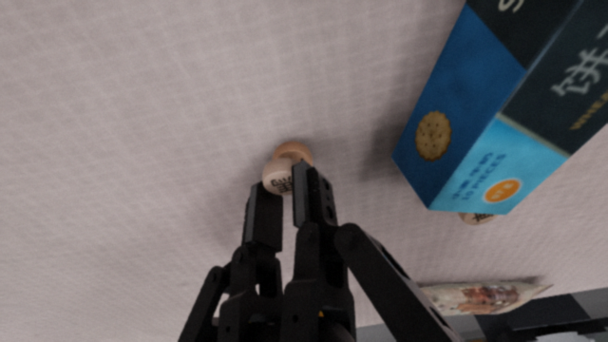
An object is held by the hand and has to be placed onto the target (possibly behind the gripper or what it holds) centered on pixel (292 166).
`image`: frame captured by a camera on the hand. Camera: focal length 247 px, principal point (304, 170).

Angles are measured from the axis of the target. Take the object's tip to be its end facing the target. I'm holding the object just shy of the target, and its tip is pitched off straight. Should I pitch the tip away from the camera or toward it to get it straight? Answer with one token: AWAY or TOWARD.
AWAY
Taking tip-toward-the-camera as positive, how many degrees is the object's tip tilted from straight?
11 degrees
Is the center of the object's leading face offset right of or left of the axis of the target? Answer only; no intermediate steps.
left
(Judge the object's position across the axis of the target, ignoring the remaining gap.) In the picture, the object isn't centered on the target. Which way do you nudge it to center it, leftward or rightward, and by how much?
Rightward, 5.1 mm
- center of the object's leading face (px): (284, 170)
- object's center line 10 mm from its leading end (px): (284, 184)
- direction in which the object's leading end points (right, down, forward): [-0.05, -0.79, 0.61]
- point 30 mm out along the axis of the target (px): (294, 203)
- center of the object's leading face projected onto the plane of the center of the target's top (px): (284, 165)
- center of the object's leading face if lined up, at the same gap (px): (292, 170)
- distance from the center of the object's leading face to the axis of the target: 5.1 mm
